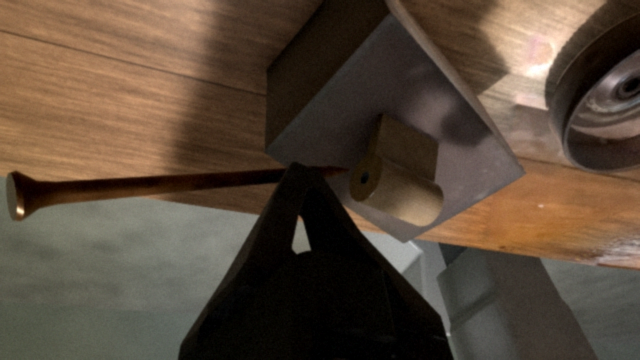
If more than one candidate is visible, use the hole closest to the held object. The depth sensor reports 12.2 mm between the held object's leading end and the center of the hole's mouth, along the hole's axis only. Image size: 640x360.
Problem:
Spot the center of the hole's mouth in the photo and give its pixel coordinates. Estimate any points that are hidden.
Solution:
(364, 177)
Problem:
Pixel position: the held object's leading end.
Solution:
(348, 169)
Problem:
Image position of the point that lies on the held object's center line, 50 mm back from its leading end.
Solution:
(269, 176)
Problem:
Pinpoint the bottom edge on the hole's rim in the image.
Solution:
(362, 183)
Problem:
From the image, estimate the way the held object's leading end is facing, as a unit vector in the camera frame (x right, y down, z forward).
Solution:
[0.67, -0.07, 0.74]
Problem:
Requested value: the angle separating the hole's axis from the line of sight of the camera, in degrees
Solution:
57°
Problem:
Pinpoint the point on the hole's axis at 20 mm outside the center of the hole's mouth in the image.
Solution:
(332, 163)
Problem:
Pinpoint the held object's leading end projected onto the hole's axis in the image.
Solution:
(345, 169)
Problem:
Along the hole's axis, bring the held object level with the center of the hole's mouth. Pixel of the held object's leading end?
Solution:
(367, 178)
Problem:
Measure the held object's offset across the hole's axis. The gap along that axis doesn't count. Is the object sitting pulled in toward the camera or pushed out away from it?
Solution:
Pulled in toward the camera, 2.4 mm.
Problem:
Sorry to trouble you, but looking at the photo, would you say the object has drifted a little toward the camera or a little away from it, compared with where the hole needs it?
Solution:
toward
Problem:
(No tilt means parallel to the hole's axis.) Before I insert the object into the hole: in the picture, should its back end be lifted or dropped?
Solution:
Lifted
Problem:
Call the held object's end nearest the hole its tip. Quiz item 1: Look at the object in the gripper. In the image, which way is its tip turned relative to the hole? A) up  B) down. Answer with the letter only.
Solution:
A
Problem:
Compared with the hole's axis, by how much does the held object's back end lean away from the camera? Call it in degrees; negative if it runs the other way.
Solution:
-25
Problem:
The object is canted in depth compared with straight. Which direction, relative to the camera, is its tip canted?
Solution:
Away from the camera
